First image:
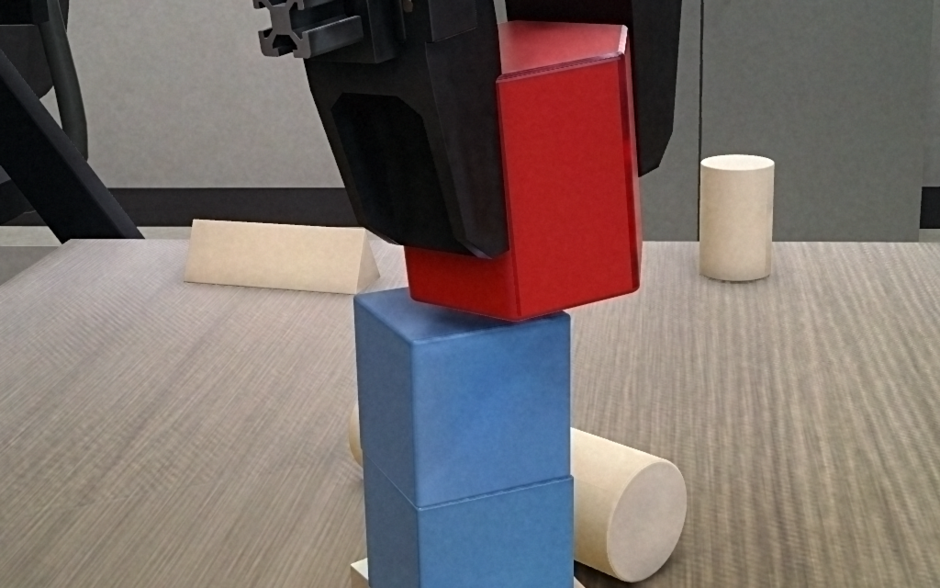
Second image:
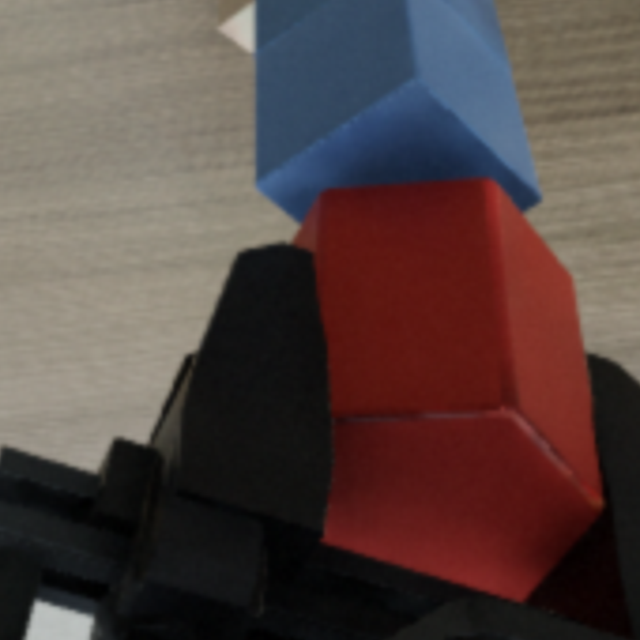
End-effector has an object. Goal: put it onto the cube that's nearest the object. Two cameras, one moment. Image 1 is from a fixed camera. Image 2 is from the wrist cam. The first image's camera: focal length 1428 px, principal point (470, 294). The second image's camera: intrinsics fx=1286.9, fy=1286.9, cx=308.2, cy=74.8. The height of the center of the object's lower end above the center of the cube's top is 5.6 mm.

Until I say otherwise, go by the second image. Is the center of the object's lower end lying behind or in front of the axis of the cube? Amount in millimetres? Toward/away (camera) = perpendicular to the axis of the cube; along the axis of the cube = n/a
12.7 mm behind
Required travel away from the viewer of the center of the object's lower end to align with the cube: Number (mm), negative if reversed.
-12.7
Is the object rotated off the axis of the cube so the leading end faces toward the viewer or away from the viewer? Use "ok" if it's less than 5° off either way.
ok
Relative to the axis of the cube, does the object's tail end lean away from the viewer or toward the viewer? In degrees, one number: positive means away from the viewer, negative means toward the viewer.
-3
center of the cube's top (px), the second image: (400, 195)
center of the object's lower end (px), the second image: (417, 285)
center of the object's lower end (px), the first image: (529, 272)
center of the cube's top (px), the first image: (459, 302)
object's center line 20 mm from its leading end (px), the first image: (519, 163)
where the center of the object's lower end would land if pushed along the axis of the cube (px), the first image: (530, 302)
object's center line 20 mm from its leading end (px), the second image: (418, 392)
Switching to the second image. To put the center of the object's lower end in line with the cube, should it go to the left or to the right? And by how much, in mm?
0.7 mm left
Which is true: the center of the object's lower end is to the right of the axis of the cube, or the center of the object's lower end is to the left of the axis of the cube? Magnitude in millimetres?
0.7 mm right
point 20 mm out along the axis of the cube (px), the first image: (455, 193)
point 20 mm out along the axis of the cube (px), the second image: (414, 301)
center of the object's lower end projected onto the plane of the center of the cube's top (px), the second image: (413, 258)
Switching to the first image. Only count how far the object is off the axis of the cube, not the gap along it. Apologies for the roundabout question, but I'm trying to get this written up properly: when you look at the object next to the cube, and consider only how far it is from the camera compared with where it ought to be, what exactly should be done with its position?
Move it farther from the camera
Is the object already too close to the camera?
Yes
